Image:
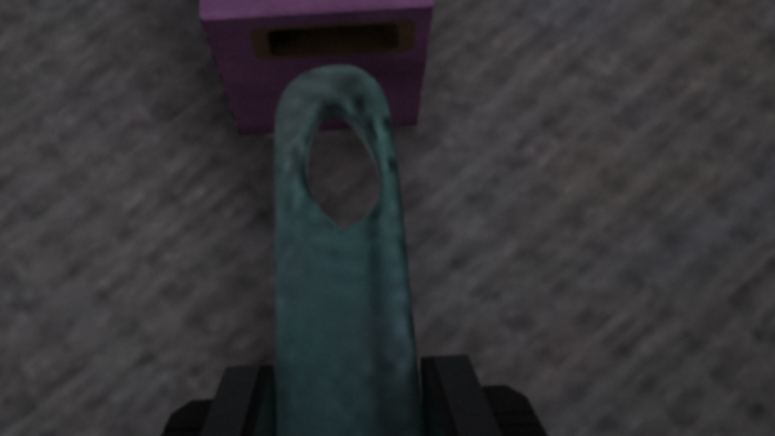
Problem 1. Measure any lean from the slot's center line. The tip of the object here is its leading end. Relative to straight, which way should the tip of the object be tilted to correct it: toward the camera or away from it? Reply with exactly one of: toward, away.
away
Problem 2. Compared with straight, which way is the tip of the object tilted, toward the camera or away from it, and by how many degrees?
Toward the camera, 6°
